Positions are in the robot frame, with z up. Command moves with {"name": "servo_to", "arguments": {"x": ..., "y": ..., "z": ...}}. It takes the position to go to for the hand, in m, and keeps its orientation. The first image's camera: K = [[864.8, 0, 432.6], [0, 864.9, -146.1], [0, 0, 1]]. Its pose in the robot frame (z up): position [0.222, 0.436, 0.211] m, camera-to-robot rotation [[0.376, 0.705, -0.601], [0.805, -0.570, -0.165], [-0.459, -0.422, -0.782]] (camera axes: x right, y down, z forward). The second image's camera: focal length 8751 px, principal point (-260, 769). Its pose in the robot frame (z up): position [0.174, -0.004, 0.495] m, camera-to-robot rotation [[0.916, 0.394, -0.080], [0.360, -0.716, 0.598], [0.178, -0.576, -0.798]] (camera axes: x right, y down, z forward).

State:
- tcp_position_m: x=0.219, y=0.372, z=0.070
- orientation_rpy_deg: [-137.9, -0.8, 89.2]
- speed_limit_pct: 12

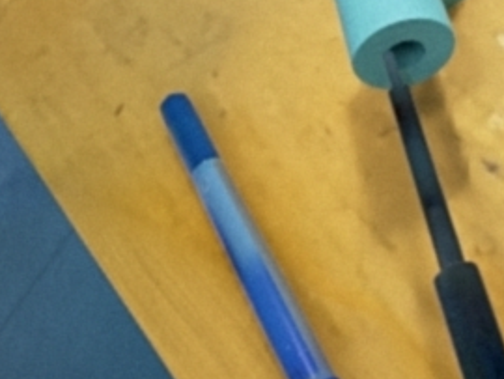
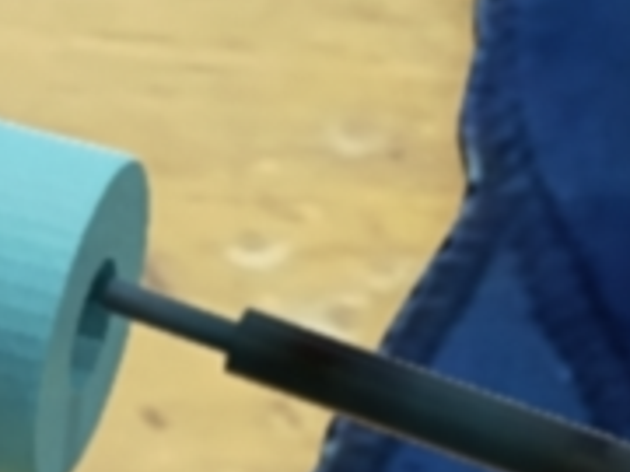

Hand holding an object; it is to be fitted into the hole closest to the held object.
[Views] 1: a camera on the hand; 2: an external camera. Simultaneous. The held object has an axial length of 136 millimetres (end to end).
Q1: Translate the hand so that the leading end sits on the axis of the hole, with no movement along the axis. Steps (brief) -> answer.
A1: Now at x=0.219, y=0.372, z=0.070
Move by x=0.001, y=0.002, z=-0.005
x: 0.219 + 0.001 = 0.220
y: 0.372 + 0.002 = 0.374
z: 0.070 - 0.005 = 0.065
=> {"name": "servo_to", "arguments": {"x": 0.220, "y": 0.374, "z": 0.065}}
